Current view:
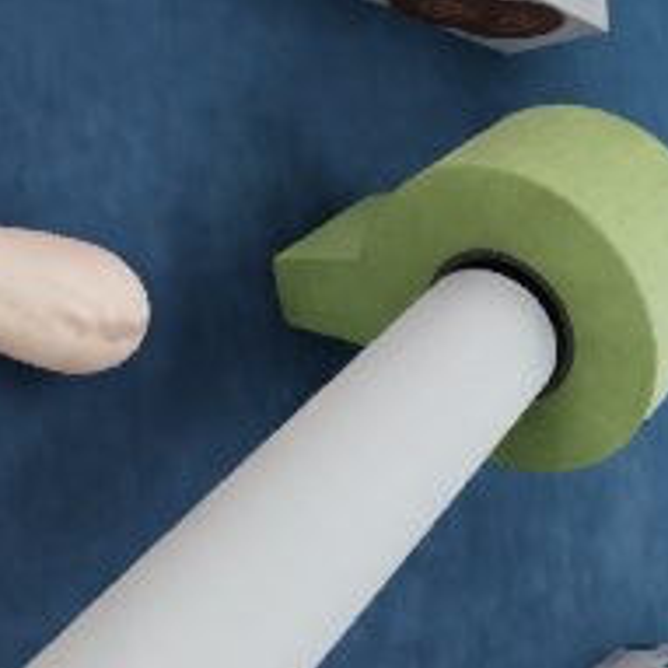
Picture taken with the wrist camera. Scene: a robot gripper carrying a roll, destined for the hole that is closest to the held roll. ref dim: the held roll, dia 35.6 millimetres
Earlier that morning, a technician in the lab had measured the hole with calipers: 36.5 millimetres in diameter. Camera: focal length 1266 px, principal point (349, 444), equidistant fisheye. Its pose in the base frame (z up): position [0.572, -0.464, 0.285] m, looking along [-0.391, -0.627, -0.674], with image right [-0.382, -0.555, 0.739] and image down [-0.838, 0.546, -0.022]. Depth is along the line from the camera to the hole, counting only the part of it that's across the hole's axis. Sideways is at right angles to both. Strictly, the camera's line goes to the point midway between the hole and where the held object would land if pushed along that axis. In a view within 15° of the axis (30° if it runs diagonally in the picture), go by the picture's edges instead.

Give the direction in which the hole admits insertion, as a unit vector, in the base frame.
[-0.05, -1.00, 0.00]
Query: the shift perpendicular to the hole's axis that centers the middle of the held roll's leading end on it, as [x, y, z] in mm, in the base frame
[0.4, 0.0, 0.8]
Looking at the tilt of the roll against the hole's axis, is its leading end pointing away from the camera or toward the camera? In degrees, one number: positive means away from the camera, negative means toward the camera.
6
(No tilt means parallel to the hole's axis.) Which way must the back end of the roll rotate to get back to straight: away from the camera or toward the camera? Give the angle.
Away from the camera, 6°
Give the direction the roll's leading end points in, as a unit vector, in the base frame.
[-0.05, -0.99, -0.11]
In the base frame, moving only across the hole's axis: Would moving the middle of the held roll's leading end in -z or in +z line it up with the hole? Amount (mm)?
0.8 mm +z
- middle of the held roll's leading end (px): (487, 337)
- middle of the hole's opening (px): (499, 327)
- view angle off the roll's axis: 36 degrees
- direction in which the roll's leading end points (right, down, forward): [0.49, -0.50, 0.72]
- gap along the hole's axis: 4.6 mm
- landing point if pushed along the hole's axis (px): (496, 328)
